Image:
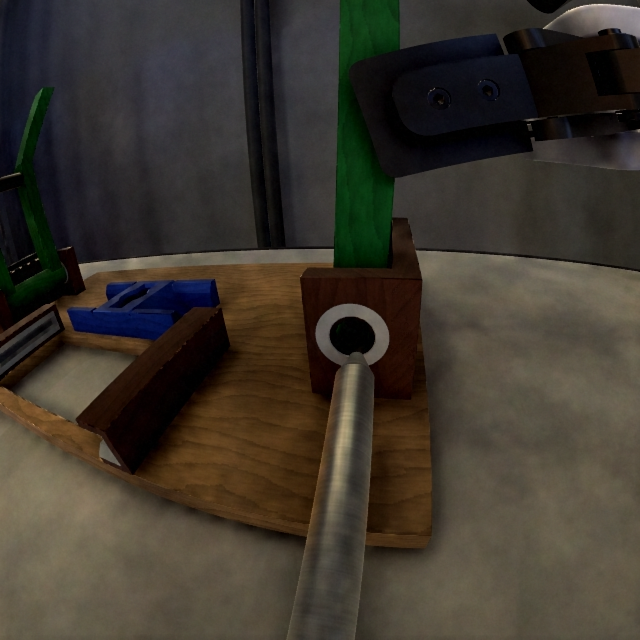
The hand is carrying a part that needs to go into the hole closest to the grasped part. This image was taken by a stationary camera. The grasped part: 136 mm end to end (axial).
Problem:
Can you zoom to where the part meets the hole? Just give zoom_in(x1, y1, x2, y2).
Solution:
zoom_in(280, 260, 470, 450)
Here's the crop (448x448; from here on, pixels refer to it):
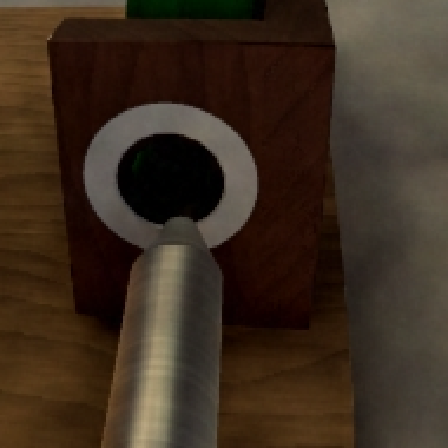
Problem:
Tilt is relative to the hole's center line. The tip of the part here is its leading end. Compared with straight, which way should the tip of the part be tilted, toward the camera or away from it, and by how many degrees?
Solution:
Away from the camera, 4°
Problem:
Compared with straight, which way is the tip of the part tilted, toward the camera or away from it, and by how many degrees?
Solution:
Toward the camera, 4°
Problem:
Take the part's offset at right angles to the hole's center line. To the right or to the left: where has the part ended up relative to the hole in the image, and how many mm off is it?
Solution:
To the right, 2.3 mm
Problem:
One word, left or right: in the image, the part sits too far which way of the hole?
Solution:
right
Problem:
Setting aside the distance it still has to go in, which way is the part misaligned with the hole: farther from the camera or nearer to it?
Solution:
Nearer
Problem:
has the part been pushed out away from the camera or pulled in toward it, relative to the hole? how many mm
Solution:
pulled in toward the camera, 1.9 mm
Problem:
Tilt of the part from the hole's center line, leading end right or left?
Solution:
left
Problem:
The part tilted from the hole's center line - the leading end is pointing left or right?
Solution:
left
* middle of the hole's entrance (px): (169, 181)
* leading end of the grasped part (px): (181, 228)
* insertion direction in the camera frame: [0.20, -0.48, 0.85]
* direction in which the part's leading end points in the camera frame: [0.15, -0.54, 0.83]
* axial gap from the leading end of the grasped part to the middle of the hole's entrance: 11.5 mm
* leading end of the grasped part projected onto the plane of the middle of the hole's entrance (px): (191, 172)
